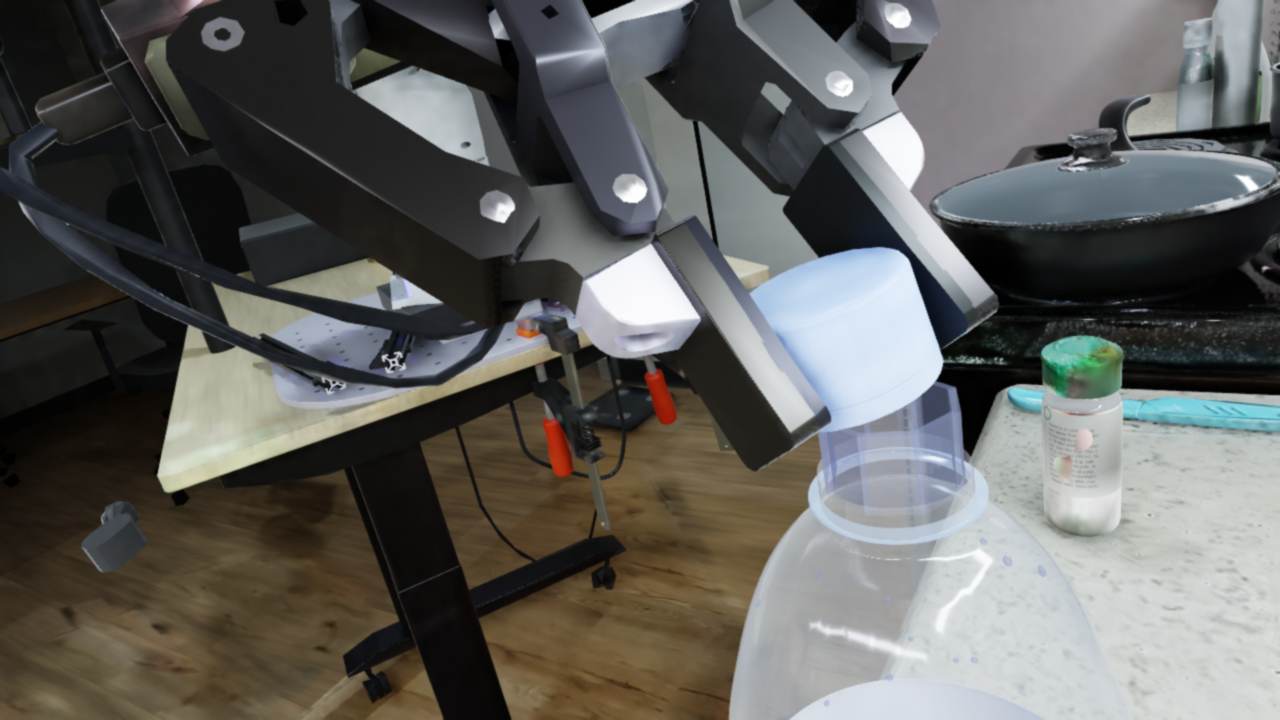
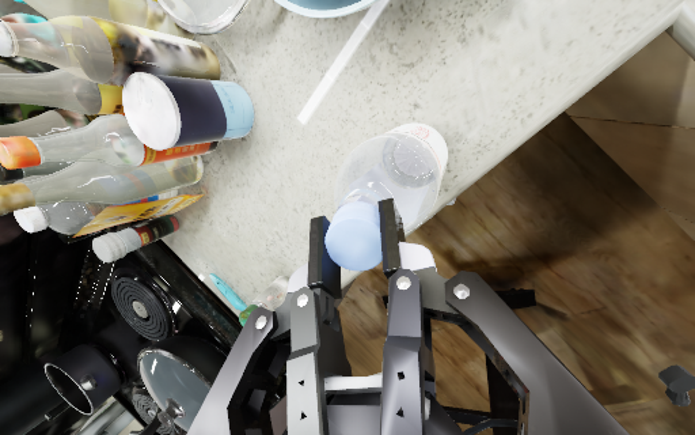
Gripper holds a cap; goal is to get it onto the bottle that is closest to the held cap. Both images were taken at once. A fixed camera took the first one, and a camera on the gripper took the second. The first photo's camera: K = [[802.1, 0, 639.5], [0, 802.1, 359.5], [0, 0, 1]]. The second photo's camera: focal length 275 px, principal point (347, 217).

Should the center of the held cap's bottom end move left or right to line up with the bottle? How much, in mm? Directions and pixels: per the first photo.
Right, 5.4 mm

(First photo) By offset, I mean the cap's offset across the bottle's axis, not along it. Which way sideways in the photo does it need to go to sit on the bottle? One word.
right

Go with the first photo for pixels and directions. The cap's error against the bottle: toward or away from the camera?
Toward

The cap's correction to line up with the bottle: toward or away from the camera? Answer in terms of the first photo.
Away

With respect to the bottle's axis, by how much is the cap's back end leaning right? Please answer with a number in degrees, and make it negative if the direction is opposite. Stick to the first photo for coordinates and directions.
-12

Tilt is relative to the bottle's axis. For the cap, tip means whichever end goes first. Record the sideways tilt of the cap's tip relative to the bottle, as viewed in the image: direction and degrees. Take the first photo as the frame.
Right, 12°
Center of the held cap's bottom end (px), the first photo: (850, 384)
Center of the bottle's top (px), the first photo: (886, 403)
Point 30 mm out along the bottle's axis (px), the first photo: (869, 233)
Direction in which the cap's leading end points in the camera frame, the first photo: [0.39, 0.86, 0.31]
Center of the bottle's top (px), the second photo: (352, 223)
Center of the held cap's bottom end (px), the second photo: (360, 228)
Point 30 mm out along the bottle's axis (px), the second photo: (330, 248)
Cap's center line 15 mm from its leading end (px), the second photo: (356, 242)
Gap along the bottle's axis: 5.7 mm
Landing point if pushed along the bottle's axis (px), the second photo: (363, 224)
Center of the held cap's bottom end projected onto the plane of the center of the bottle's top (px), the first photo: (854, 414)
